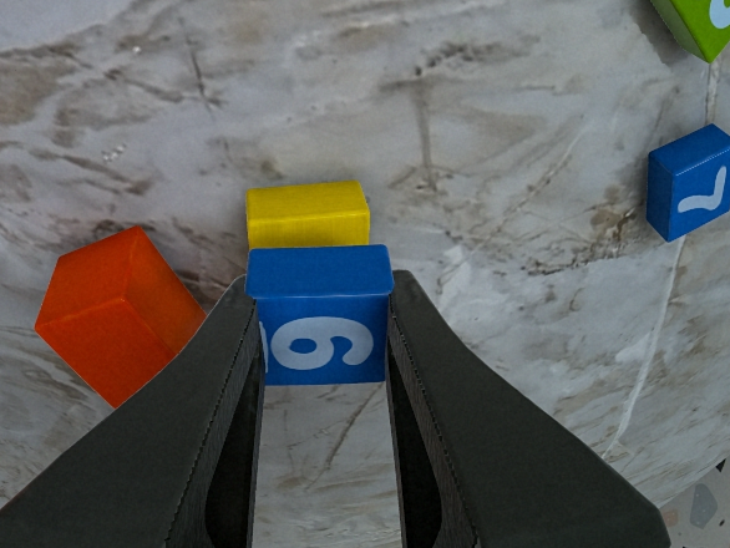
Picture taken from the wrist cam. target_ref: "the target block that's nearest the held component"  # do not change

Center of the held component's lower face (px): (319, 293)
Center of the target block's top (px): (311, 264)
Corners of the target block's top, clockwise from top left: (246, 223), (371, 212), (367, 300), (256, 311)
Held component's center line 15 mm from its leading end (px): (320, 346)
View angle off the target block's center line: 41 degrees
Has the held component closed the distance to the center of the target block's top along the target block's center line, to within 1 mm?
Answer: No
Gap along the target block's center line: 16.5 mm
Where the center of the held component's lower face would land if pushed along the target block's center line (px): (310, 246)
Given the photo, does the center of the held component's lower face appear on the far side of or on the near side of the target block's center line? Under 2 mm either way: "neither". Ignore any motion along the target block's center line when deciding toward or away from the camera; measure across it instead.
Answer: Near side
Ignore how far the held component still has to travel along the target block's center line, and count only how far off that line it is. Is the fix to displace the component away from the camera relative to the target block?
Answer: Yes
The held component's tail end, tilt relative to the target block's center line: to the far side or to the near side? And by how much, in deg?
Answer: 0 degrees
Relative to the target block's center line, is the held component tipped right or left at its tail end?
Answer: Left
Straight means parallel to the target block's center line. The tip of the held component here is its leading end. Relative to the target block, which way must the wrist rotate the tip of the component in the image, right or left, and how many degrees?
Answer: Left, 6 degrees
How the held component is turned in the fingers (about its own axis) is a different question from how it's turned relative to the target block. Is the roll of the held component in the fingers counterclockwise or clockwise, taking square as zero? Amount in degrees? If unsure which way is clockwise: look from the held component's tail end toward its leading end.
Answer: Clockwise, 1 degree
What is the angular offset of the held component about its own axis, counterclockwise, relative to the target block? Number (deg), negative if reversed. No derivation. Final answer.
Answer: 0
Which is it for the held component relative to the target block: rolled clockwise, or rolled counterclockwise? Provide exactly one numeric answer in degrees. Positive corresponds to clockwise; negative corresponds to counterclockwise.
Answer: 0
